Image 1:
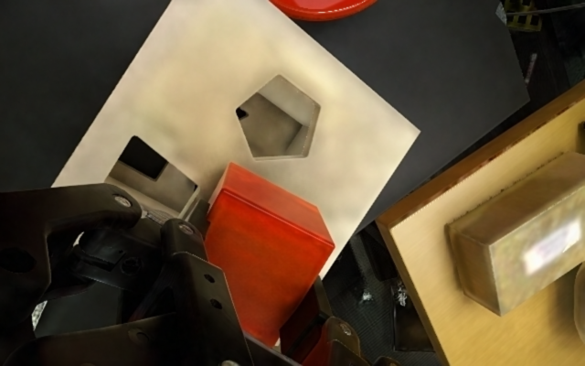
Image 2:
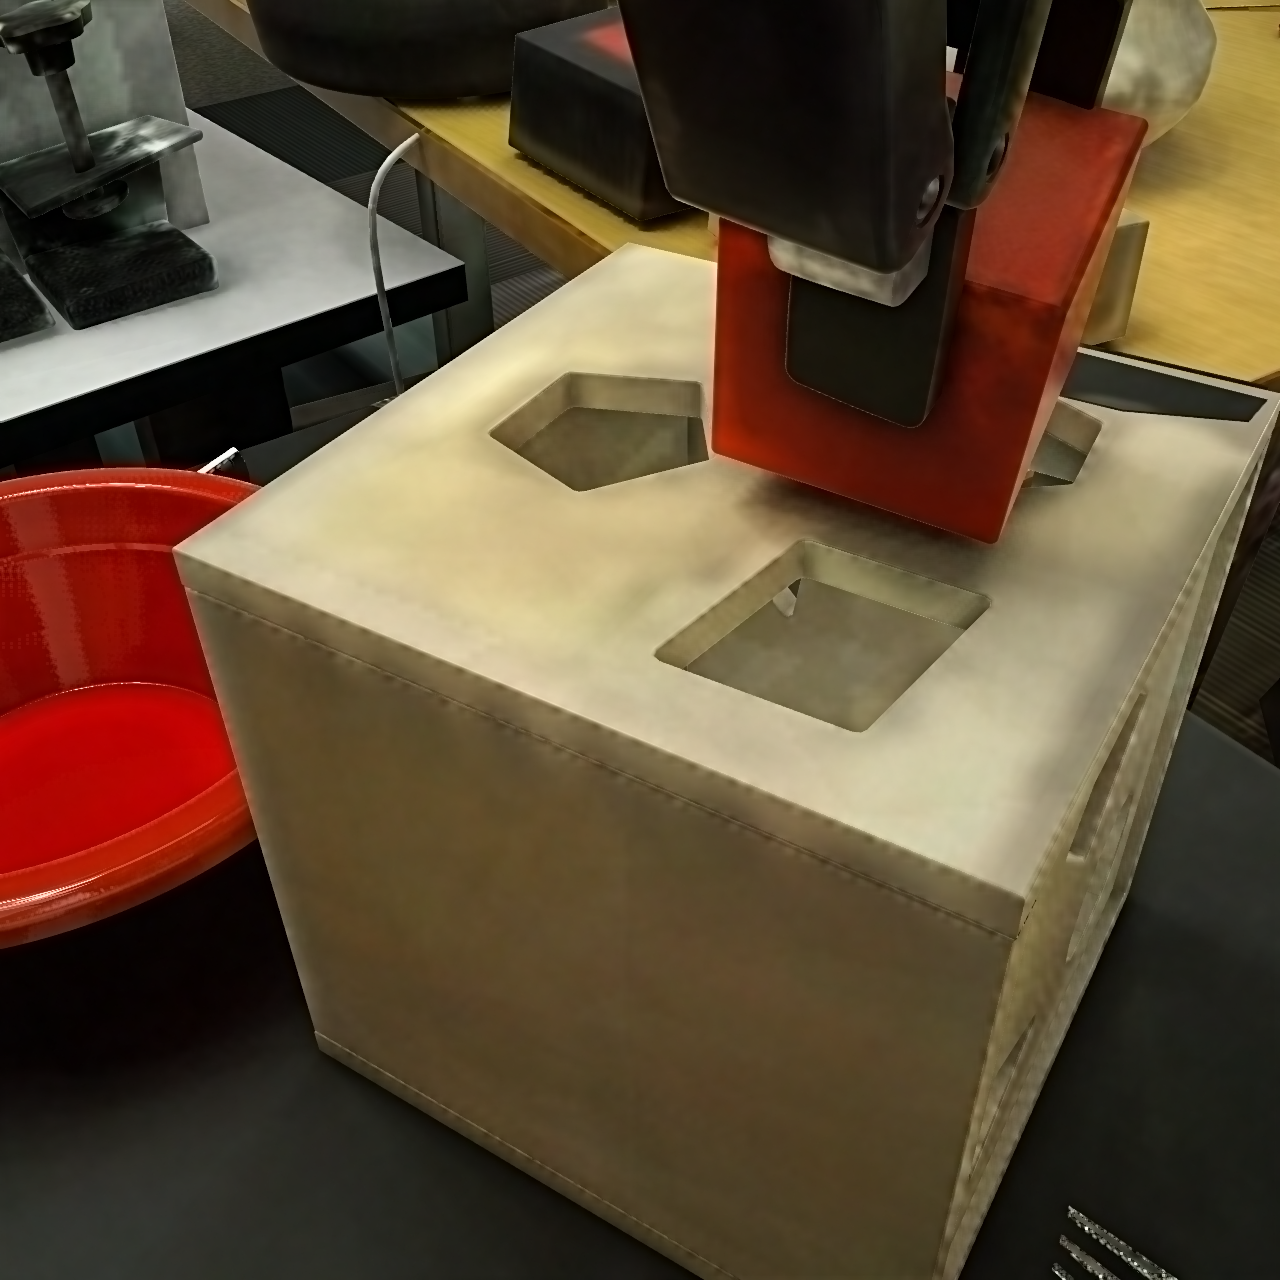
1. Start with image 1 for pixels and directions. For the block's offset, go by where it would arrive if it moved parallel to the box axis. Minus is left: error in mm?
-2 mm
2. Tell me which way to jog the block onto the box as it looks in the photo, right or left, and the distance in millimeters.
Right, 2 millimeters
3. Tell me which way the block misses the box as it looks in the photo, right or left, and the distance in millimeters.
Left, 2 millimeters
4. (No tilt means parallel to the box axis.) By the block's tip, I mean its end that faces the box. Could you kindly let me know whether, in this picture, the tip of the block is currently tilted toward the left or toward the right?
The tip is tilted toward the right.
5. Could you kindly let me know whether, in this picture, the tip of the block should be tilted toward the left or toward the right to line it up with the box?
The tip should be tilted toward the left.
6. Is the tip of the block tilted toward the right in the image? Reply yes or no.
yes
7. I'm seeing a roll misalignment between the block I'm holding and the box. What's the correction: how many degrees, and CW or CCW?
6° CW
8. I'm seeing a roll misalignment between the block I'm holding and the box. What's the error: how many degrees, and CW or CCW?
6° CCW
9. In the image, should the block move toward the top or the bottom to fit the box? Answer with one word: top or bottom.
top
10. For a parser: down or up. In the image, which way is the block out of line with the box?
down
